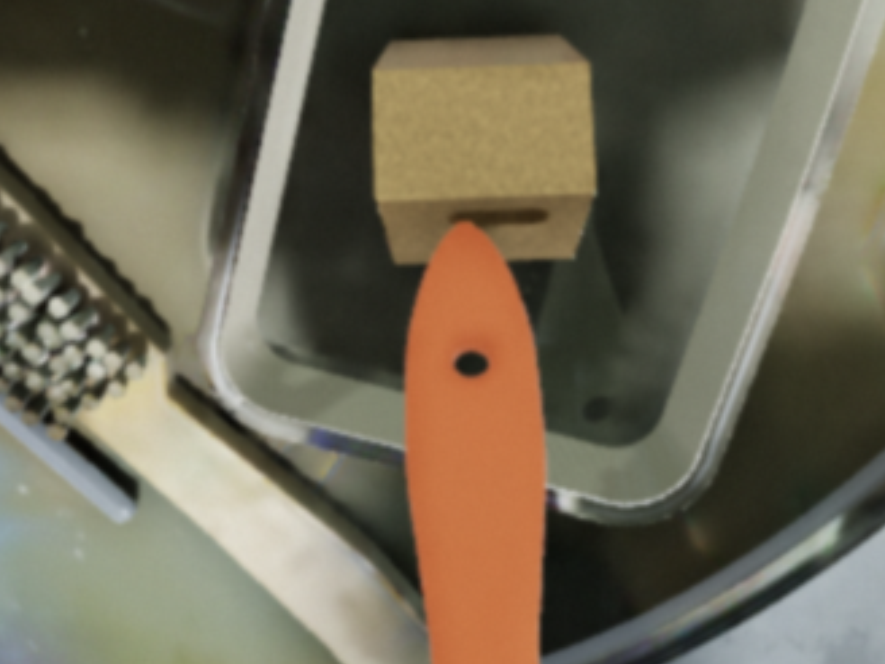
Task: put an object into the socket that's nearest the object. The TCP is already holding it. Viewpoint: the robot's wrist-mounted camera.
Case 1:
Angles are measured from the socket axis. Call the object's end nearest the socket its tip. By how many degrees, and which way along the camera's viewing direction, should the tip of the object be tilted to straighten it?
11° toward the camera
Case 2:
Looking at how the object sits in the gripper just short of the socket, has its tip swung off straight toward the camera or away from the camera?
Its tip has swung 11° away from the camera.
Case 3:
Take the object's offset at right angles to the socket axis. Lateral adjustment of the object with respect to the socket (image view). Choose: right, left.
Right
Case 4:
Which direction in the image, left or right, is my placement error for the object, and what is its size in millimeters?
Left, 6.1 mm
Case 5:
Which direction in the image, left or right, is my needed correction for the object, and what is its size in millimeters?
Right, 6.1 mm
